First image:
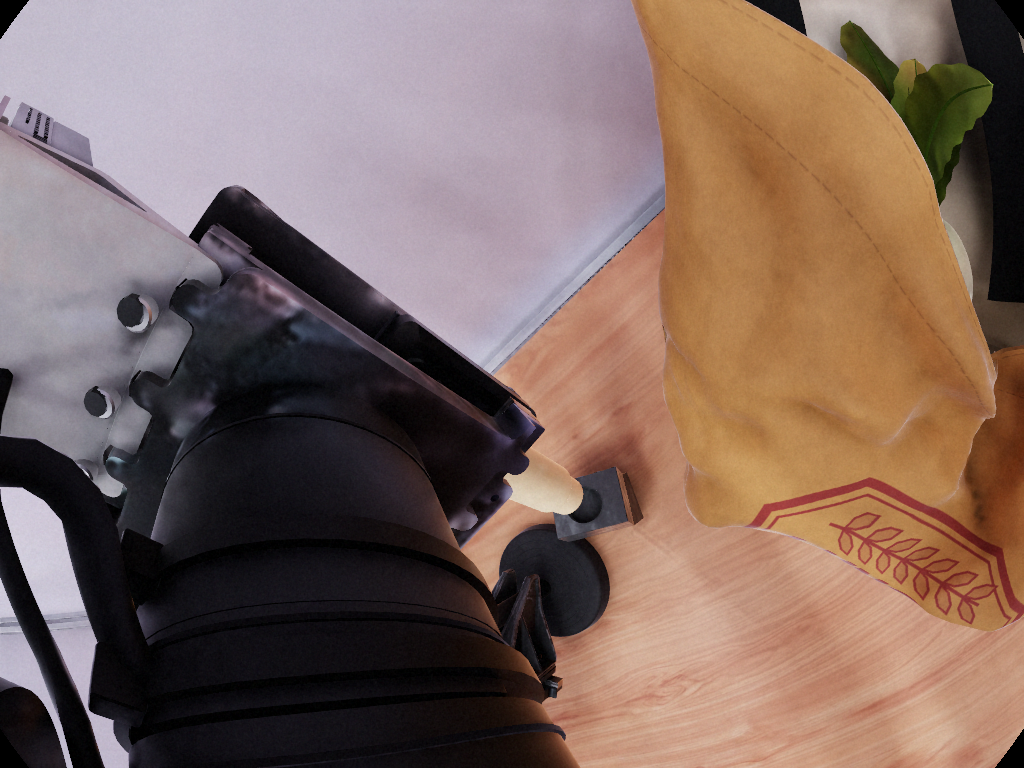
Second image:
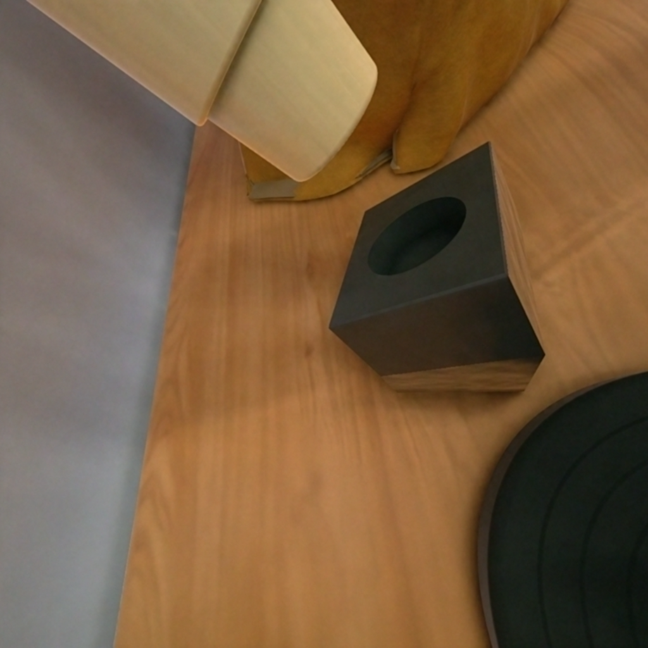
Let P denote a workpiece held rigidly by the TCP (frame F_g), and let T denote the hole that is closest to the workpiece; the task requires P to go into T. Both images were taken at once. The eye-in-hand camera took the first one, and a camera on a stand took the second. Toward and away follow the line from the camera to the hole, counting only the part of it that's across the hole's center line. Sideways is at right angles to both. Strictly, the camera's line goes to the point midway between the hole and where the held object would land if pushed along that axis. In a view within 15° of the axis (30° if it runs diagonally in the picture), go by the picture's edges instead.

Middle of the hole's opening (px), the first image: x=583, y=504
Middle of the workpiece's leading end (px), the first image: x=567, y=496
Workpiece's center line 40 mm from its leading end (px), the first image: x=533, y=479
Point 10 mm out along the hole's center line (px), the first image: x=579, y=502
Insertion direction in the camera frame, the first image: [0.43, 0.41, 0.80]
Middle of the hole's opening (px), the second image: x=411, y=235
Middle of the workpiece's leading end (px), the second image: x=333, y=129
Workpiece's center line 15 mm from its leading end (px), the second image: x=272, y=68
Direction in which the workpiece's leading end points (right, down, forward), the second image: [0.76, 0.39, 0.53]
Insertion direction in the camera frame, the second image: [0.63, 0.58, 0.52]
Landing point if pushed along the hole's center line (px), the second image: x=408, y=241
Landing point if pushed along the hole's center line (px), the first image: x=581, y=504
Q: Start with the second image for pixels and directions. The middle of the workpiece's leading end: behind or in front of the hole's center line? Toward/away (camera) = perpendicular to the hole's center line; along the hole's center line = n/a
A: In front
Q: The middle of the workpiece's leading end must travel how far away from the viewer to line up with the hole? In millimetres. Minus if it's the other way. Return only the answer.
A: +1.5
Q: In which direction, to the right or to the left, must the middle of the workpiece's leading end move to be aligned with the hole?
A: Right
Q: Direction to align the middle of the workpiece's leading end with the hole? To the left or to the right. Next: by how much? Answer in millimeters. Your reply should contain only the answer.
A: Right, 1.5 mm
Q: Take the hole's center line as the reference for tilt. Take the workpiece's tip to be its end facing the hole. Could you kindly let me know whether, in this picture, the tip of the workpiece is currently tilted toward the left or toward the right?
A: The tip is tilted toward the right.
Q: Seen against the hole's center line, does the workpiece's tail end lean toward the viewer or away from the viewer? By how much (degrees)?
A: Toward, 7°
